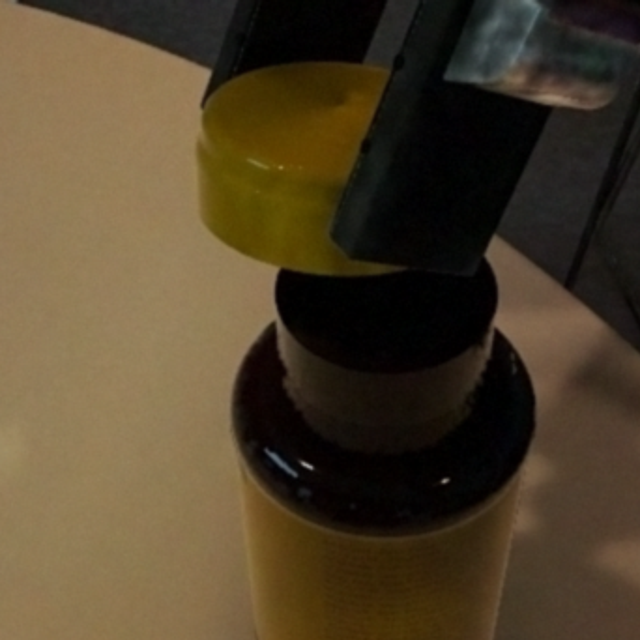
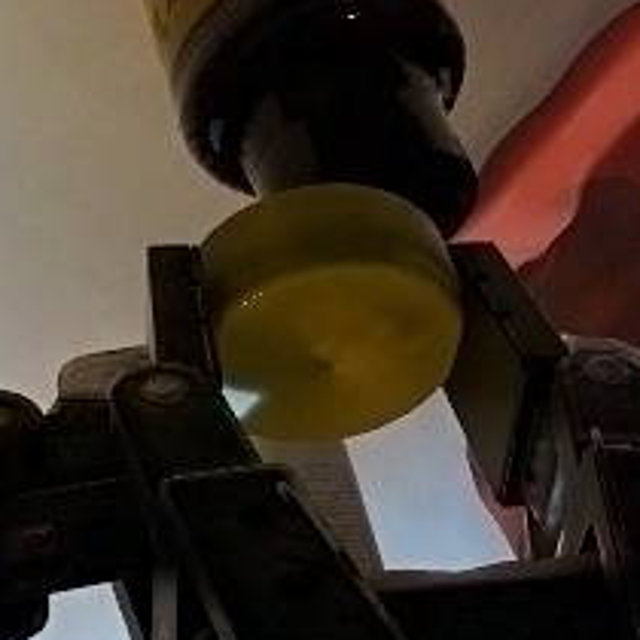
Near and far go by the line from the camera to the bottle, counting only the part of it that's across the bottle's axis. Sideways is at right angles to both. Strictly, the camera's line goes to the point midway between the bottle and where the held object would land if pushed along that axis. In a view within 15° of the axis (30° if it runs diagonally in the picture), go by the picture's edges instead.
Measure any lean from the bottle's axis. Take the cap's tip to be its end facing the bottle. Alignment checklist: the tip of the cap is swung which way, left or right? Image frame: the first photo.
left

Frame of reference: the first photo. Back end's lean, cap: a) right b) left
a

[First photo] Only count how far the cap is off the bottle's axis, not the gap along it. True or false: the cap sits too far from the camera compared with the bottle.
True

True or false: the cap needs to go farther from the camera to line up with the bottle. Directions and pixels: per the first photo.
False

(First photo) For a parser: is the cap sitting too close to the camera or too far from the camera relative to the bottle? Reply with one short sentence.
It is too far from the camera.

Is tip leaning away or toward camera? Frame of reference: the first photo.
toward

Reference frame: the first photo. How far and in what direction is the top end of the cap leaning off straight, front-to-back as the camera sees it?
13° away from the camera

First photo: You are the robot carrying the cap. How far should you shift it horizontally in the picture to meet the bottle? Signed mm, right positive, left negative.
+8.2 mm
